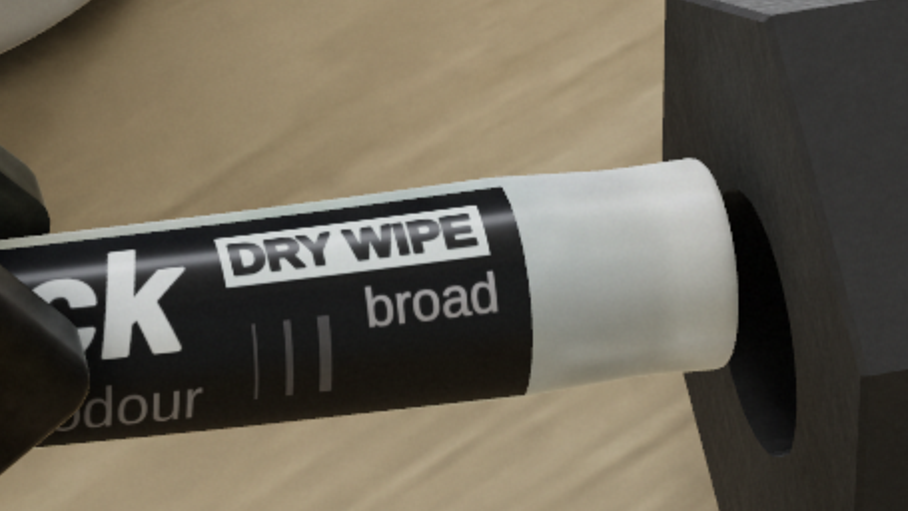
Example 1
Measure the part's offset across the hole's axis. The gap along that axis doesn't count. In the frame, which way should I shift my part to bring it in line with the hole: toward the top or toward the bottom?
bottom
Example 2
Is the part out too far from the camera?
No
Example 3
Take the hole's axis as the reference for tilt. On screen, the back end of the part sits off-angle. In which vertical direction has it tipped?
Up
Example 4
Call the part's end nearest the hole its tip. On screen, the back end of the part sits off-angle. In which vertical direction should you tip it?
Down
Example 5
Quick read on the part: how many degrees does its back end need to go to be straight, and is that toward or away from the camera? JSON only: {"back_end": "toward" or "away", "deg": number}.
{"back_end": "away", "deg": 2}
